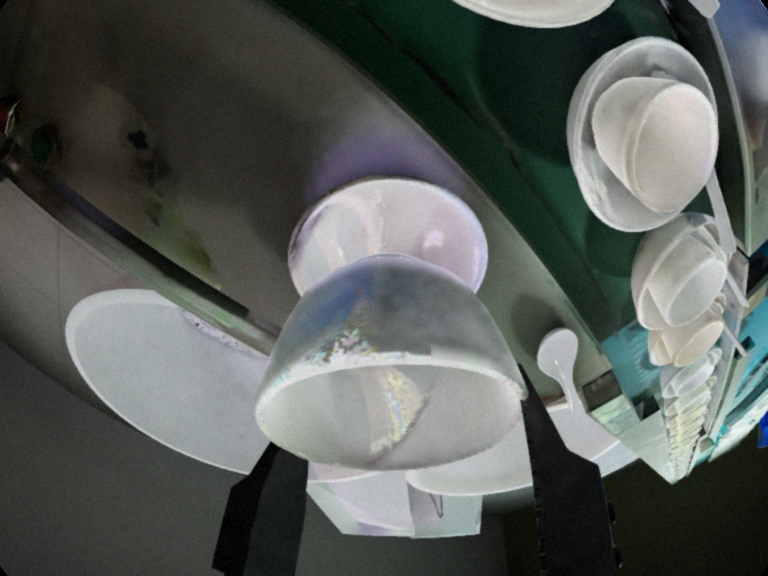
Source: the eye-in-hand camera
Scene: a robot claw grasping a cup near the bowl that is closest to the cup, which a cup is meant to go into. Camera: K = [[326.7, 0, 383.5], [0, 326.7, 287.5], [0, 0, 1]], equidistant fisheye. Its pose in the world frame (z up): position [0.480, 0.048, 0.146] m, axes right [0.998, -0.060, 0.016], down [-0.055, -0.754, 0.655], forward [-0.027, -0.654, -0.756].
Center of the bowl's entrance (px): (388, 271)
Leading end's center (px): (387, 300)
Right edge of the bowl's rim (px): (482, 268)
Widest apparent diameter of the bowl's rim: 190 px
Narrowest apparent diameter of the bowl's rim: 152 px
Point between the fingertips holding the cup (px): (399, 385)
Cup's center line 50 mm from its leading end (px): (392, 436)
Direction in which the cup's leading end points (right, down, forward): [-0.02, -0.67, 0.74]
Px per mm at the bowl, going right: 2.3
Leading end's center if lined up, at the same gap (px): (390, 318)
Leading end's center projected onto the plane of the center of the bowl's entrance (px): (385, 254)
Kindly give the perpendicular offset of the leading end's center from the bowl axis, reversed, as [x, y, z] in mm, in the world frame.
[0.9, -9.3, 0.0]
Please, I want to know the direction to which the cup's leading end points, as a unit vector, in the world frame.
[0.00, 0.02, -1.00]
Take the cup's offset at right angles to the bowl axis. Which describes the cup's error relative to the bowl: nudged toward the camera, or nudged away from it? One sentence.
It's nudged toward the camera.
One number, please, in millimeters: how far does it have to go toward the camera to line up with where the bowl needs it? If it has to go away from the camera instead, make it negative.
-9 mm
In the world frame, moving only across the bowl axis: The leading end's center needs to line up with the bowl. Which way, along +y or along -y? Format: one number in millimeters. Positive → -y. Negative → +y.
+9
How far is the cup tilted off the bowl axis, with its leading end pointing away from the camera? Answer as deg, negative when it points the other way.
-1
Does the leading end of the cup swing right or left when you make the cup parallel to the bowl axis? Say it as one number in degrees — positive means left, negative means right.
0
